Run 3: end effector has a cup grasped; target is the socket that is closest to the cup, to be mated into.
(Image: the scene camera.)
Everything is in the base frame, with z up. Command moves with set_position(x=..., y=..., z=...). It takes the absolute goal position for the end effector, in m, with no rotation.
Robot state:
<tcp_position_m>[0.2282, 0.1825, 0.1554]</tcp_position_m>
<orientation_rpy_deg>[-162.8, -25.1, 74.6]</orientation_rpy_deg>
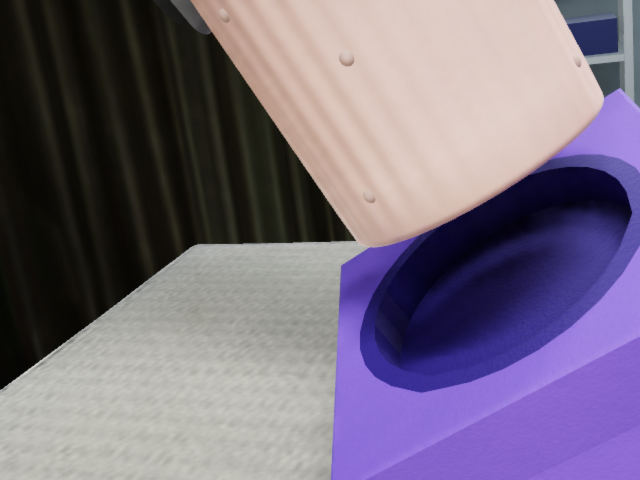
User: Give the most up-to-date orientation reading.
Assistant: [-162.8, -25.1, 74.6]

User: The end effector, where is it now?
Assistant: [0.2282, 0.1825, 0.1554]
